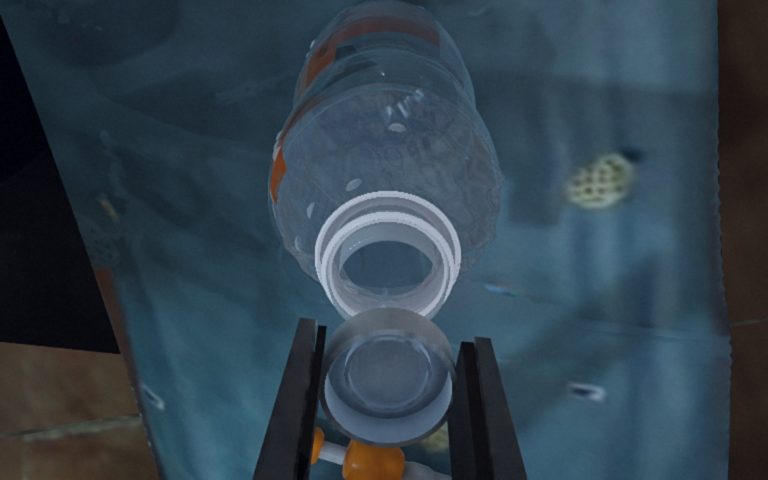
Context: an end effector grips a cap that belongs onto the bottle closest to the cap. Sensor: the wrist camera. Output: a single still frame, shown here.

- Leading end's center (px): (387, 364)
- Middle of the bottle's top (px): (388, 286)
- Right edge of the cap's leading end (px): (453, 363)
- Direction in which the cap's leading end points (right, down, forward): [0.00, -0.37, 0.93]
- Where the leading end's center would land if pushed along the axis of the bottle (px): (387, 352)
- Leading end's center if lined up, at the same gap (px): (388, 296)
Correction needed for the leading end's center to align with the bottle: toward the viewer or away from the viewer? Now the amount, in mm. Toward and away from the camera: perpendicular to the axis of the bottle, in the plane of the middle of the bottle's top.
Toward, 20.3 mm
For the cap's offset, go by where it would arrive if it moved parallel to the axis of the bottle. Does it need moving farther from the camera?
No.
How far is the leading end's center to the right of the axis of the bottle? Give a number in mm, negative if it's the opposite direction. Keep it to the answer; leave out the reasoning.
-0.4
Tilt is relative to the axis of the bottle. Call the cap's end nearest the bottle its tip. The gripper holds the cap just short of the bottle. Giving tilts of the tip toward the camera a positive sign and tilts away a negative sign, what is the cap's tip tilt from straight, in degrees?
-4°
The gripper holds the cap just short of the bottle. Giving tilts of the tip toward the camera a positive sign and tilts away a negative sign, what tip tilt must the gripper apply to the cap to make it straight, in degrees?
+4°
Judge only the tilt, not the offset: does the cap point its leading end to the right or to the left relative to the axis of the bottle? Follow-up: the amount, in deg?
0°
